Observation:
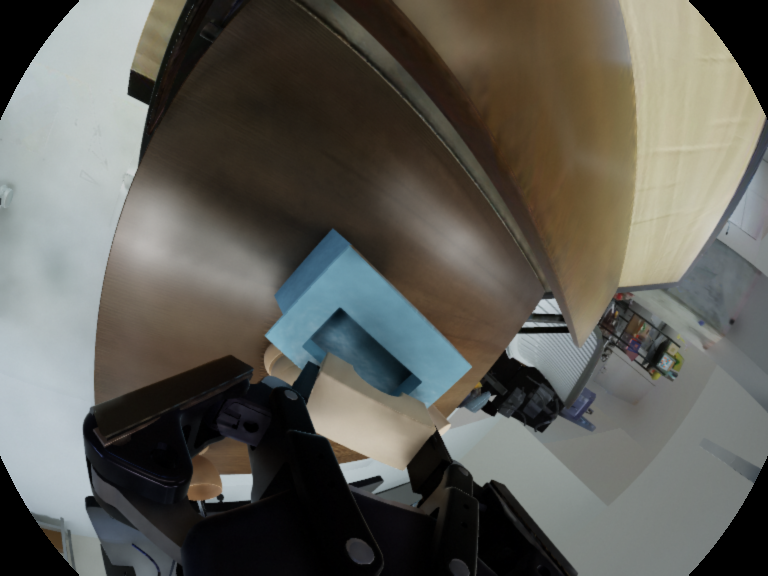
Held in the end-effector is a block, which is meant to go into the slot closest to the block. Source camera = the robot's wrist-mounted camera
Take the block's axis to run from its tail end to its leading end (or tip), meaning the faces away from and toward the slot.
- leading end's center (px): (364, 399)
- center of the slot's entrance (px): (363, 365)
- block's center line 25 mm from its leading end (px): (364, 423)
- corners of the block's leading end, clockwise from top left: (328, 350), (424, 402), (396, 440), (302, 393)
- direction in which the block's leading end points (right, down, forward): [-0.07, -0.07, 0.99]
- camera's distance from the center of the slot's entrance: 15.5 cm
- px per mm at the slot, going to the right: 1.9
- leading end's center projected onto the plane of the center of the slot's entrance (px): (364, 396)
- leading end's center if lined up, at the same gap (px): (363, 368)
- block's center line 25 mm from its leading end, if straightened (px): (365, 426)
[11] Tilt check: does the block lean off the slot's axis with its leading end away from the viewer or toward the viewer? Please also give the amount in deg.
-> away, 4°
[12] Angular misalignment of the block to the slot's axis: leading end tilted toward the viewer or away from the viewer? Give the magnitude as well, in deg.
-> away, 4°
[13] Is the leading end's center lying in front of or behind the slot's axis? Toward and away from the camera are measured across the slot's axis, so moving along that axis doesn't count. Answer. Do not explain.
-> behind
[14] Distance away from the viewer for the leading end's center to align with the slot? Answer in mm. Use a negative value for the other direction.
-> -19
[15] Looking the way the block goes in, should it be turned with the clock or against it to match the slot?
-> With it
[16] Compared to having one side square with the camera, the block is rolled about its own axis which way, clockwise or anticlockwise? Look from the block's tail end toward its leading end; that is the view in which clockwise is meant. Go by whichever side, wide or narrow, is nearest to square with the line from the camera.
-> clockwise
